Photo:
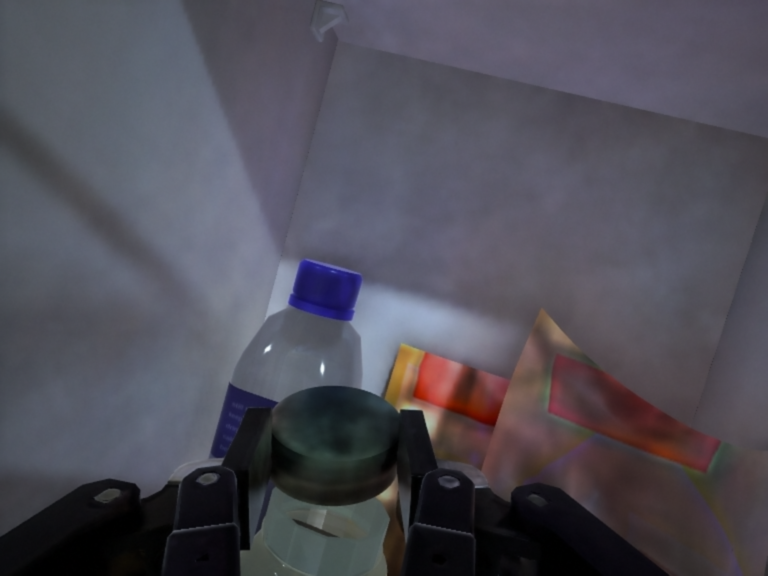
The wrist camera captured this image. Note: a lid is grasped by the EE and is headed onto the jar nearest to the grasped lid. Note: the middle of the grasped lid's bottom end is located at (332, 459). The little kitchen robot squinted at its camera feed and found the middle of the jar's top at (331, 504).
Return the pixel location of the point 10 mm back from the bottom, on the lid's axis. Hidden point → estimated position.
(335, 433)
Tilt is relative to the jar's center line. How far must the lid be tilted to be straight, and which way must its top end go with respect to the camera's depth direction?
13 degrees, top end away from the camera
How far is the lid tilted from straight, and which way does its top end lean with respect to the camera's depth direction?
13 degrees, top end toward the camera
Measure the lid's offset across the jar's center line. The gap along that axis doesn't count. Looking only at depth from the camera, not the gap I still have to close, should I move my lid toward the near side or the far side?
Toward the near side.
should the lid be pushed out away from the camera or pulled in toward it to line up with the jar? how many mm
pulled in toward the camera, 5.5 mm
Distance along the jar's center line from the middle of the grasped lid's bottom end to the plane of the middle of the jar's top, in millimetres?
12.2 mm
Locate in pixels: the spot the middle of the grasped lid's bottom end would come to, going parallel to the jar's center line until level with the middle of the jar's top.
(323, 493)
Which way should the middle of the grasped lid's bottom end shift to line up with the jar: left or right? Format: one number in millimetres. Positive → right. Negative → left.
3.5
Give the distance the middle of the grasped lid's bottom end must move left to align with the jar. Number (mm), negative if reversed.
-3.5
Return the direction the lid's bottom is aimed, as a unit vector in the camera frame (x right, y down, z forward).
[-0.10, 0.95, 0.28]
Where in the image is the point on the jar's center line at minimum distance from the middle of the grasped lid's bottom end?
(341, 468)
